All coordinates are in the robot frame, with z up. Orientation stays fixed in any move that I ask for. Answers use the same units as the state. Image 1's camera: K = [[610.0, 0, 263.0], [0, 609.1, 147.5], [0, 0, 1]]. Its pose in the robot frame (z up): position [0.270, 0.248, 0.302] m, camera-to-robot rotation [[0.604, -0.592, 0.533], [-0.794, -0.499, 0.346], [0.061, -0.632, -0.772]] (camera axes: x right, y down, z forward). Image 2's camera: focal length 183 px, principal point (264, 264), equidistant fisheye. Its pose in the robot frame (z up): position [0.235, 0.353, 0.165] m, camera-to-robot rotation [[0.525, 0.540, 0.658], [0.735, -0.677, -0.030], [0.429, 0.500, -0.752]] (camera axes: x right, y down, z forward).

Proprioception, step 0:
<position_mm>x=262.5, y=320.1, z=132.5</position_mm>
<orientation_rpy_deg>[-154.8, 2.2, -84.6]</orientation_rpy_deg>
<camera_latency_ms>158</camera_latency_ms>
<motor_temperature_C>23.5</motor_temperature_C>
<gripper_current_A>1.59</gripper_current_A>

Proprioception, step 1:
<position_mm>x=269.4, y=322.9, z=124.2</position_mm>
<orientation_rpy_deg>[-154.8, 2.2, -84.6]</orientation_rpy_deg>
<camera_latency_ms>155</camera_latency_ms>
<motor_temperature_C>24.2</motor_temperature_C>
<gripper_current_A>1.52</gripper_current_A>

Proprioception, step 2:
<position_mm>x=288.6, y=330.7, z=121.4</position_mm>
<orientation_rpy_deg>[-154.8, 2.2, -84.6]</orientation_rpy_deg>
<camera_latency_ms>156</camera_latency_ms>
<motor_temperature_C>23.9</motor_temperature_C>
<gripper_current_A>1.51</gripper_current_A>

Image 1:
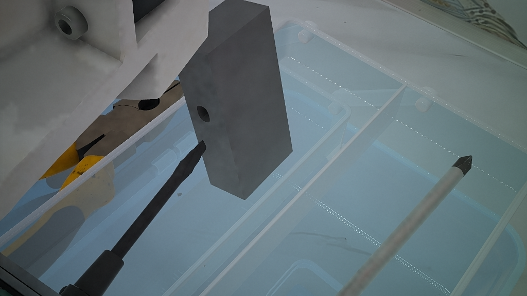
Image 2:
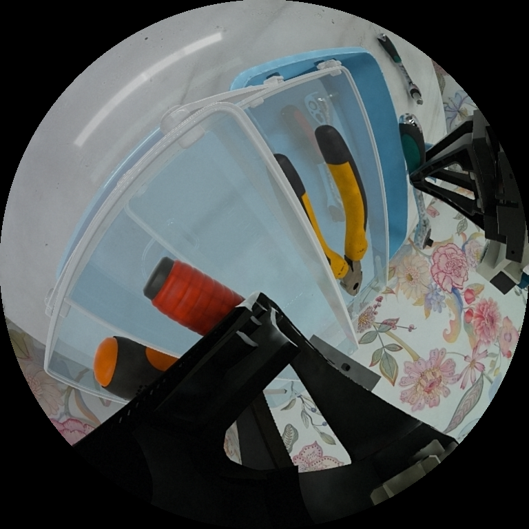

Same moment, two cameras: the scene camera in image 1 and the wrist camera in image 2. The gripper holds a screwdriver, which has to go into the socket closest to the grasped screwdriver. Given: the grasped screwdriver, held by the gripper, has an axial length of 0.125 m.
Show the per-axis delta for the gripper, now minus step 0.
x=26.1, y=10.6, z=-11.1

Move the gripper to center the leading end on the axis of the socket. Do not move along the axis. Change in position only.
x=0.0, y=4.4, z=8.3
